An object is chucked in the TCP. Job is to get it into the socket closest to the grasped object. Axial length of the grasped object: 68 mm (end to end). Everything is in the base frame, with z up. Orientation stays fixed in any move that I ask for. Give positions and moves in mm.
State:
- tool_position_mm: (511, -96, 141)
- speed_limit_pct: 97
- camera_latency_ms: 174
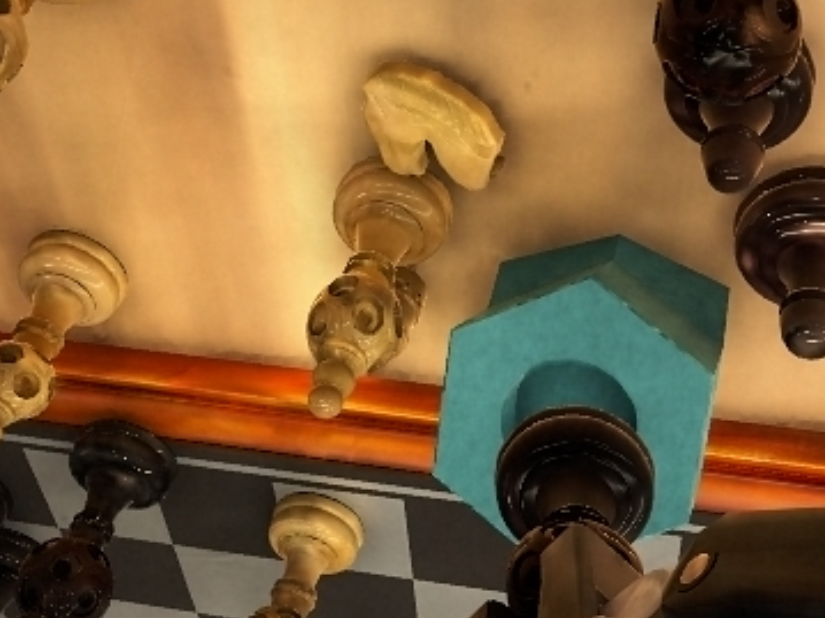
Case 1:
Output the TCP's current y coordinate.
-96
